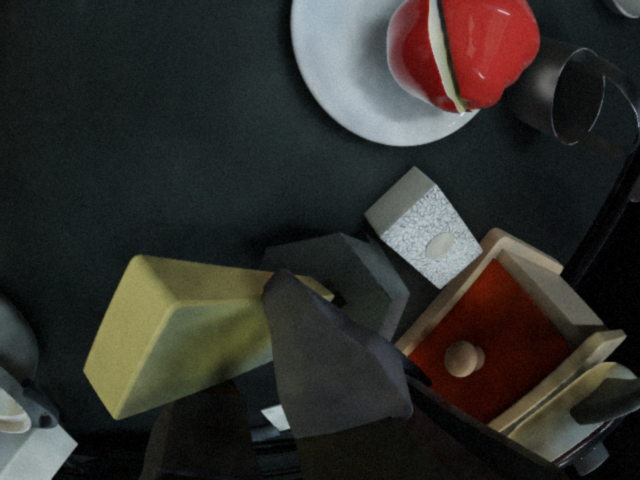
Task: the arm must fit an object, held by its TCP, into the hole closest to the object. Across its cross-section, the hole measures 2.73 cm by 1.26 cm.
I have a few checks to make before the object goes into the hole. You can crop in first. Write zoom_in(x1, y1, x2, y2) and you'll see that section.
zoom_in(50, 100, 430, 480)
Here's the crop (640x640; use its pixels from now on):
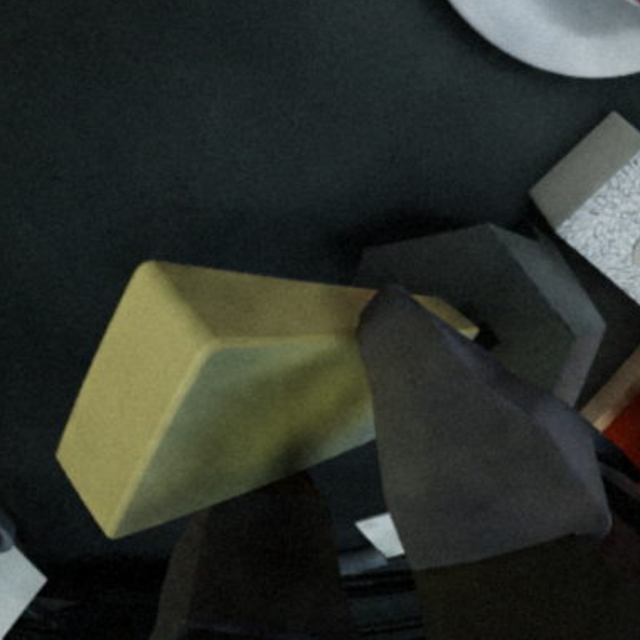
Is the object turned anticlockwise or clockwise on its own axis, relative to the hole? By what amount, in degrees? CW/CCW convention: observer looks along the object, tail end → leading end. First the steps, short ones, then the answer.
Across its leading end, its midline runs from (406, 344) to (445, 377)
Matched to the hole, that would run from (410, 340) to (440, 382)
So it's rolled about 15° anticlockwise
So: 15 degrees anticlockwise
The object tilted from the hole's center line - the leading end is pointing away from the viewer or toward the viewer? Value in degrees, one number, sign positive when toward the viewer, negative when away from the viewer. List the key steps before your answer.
If it were straight, the object would be seen about 27° from end-on
It's seen about 21° from end-on
Its tail end leans 27 - 21 = 6° toward the viewer, so its leading end points away from the viewer
So: -6
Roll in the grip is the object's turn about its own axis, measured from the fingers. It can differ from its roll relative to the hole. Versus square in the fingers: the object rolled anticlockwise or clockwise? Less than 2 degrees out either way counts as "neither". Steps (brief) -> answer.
Across its leading end, its midline runs from (406, 344) to (445, 377)
Square in the fingers, that would run from (410, 340) to (440, 382)
So it's rolled about 15° anticlockwise
So: anticlockwise
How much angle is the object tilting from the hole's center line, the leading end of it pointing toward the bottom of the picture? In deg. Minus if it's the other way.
0
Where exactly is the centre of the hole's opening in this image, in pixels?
(436, 356)
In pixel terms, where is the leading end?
(425, 361)
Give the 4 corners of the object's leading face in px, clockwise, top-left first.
(441, 296), (481, 328), (410, 423), (373, 390)
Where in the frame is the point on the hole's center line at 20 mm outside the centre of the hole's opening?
(391, 366)
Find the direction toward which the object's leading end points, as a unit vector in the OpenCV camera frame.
[0.30, 0.14, 0.94]
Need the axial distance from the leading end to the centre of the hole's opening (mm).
5.9
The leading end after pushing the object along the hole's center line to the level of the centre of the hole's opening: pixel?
(437, 358)
